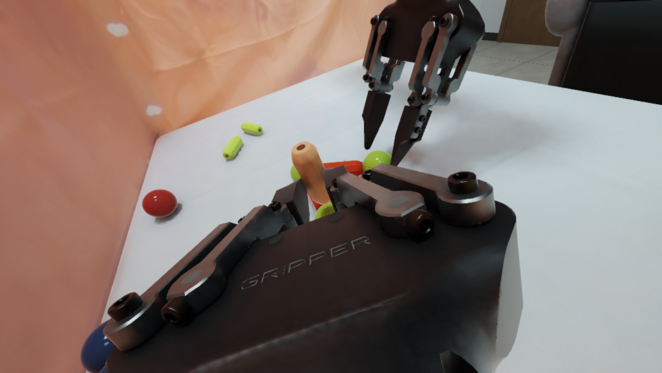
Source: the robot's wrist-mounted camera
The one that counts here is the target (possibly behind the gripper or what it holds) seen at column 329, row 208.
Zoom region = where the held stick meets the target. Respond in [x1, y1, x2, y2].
[270, 120, 390, 240]
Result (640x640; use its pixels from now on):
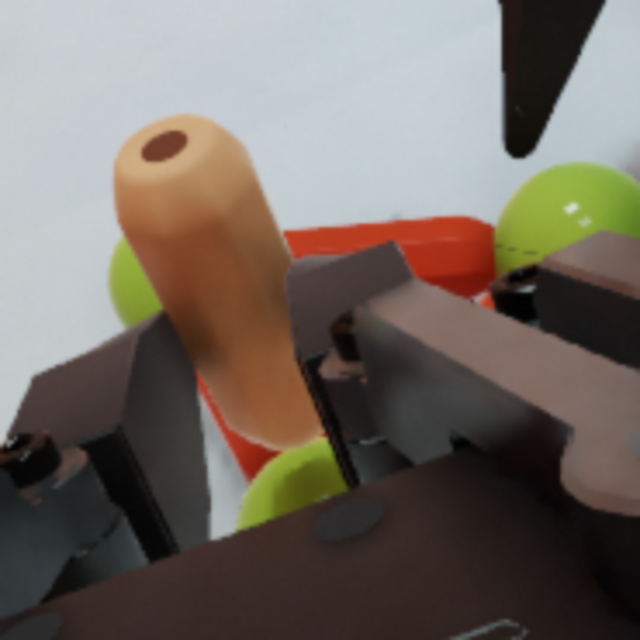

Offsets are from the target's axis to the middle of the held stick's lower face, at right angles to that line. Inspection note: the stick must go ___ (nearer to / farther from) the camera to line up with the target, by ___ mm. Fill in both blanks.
Farther from, 3 mm

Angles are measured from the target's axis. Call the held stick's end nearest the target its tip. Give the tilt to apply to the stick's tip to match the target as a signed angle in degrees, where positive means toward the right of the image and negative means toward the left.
-5°
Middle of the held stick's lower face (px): x=294, y=417
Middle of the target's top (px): x=316, y=472
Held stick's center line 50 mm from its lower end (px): x=165, y=149
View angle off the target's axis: 43°
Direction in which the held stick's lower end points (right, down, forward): [0.29, 0.67, 0.68]

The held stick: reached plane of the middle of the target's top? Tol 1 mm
No
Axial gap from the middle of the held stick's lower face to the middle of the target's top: 15 mm
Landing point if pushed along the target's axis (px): x=316, y=485
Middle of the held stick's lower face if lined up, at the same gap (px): x=294, y=404
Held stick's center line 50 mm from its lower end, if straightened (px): x=202, y=130
